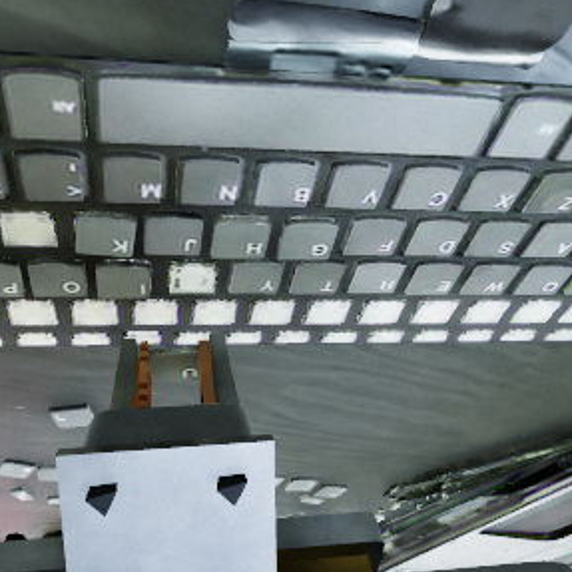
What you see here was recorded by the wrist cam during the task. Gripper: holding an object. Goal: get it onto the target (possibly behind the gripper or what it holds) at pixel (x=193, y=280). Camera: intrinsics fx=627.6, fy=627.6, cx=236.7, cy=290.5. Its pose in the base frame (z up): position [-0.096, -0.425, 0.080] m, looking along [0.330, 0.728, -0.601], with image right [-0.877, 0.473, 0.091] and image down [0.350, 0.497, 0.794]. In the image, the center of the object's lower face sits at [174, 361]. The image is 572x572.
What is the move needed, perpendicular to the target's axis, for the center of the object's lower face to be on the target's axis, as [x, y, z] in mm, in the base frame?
[-8.1, -0.7, 0.0]
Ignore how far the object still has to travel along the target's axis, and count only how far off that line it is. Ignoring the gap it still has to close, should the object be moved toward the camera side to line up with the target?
Yes
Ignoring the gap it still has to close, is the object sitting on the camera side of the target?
No
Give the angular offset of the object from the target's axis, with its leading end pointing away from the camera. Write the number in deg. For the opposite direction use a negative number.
0
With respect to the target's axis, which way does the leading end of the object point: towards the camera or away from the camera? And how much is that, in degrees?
0°
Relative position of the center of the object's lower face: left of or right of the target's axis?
left
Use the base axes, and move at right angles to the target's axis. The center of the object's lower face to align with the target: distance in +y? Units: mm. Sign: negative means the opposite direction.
-1
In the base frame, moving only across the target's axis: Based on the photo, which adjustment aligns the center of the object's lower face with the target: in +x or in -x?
-x
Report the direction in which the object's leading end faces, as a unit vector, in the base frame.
[0.00, -0.01, -1.00]
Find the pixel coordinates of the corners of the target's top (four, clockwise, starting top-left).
[171, 265], [219, 266], [214, 294], [169, 294]
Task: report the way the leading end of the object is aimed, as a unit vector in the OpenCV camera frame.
[-0.09, -0.80, 0.60]
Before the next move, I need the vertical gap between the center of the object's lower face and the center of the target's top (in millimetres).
25
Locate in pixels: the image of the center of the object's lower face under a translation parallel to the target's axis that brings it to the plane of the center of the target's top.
[171, 291]
